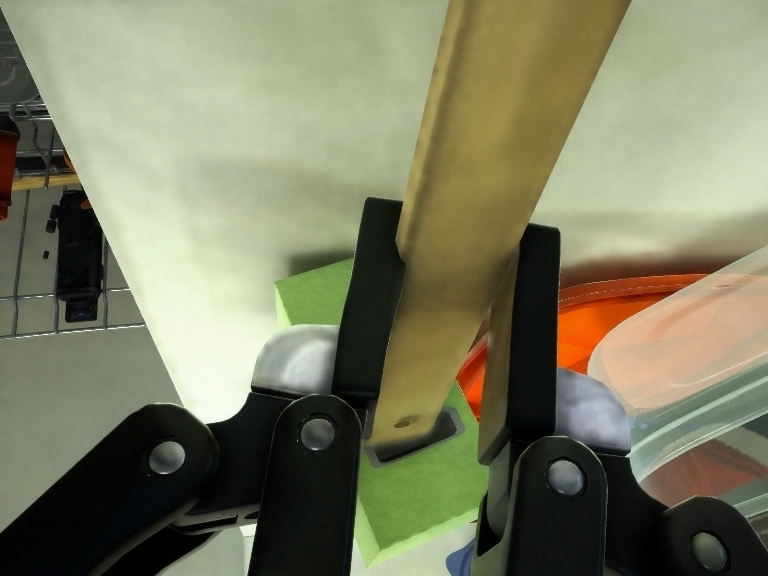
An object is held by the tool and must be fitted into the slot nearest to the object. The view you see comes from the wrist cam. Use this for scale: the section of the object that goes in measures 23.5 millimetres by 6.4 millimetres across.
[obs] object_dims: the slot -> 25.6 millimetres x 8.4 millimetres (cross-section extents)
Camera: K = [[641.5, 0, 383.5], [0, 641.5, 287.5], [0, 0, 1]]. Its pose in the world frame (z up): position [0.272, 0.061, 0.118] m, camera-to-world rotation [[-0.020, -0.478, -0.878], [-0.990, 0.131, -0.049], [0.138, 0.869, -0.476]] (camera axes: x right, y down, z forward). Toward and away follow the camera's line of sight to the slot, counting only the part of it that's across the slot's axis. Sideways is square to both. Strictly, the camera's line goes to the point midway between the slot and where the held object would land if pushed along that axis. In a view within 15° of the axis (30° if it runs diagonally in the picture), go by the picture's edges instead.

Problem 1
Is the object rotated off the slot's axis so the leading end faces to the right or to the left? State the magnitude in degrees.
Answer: 1 degree right

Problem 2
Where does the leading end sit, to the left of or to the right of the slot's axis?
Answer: left

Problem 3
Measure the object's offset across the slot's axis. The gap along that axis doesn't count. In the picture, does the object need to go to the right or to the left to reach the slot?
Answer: It needs to go to the right.

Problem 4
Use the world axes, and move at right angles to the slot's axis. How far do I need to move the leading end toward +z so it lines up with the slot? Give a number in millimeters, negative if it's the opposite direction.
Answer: 1.5

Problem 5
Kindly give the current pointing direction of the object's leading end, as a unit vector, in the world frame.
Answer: [-0.99, 0.13, 0.02]

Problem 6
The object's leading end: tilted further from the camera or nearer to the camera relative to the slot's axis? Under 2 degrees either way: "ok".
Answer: ok

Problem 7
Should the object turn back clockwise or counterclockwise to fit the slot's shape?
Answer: counterclockwise

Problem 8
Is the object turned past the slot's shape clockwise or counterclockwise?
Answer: clockwise

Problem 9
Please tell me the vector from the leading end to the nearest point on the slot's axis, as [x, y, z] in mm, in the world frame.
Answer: [-0.9, -7.4, 1.5]
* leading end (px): (389, 433)
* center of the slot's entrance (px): (414, 435)
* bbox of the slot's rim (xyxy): [369, 408, 458, 465]
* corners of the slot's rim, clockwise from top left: (369, 438), (446, 408), (458, 433), (380, 465)
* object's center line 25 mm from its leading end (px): (399, 402)
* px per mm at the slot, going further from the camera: 3.3
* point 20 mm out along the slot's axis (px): (425, 414)

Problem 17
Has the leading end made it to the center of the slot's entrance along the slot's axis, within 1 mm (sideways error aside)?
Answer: yes
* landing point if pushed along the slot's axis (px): (389, 433)
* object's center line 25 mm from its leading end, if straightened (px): (399, 404)
